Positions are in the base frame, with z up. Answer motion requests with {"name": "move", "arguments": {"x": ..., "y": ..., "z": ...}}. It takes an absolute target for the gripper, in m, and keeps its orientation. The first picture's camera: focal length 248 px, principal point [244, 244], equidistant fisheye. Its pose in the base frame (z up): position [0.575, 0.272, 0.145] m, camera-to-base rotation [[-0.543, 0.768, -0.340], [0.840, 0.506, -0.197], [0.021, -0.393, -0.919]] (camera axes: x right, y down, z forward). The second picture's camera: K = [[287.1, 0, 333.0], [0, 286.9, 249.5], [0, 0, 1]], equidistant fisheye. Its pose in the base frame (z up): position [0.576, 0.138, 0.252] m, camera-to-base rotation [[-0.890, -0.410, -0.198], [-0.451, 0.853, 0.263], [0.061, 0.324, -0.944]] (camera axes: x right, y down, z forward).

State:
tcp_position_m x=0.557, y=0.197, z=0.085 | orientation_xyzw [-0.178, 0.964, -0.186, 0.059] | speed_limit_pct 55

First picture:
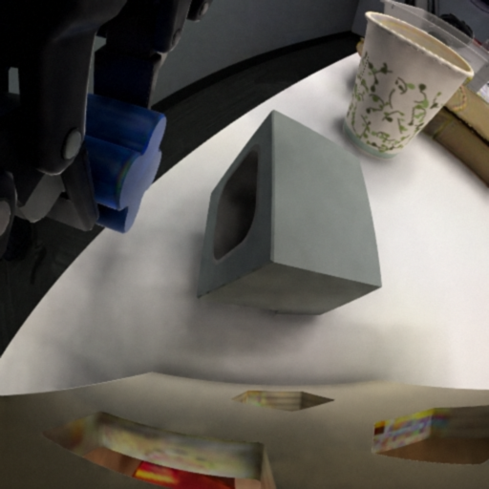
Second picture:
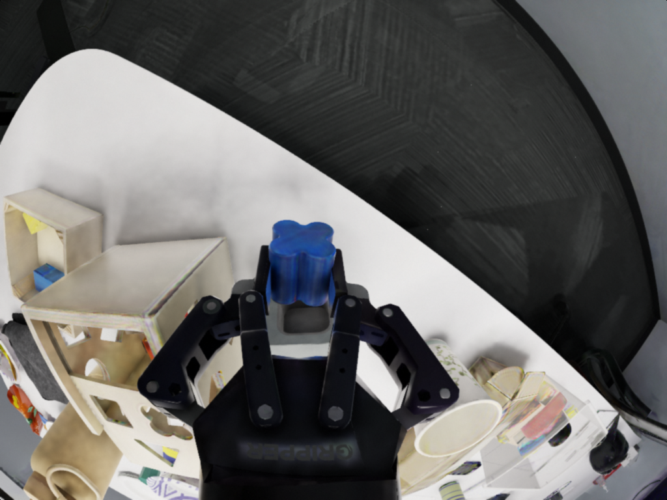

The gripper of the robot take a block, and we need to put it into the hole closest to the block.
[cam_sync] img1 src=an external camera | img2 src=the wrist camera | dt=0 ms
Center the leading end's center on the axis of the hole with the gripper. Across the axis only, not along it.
{"name": "move", "arguments": {"x": 0.557, "y": 0.196, "z": 0.083}}
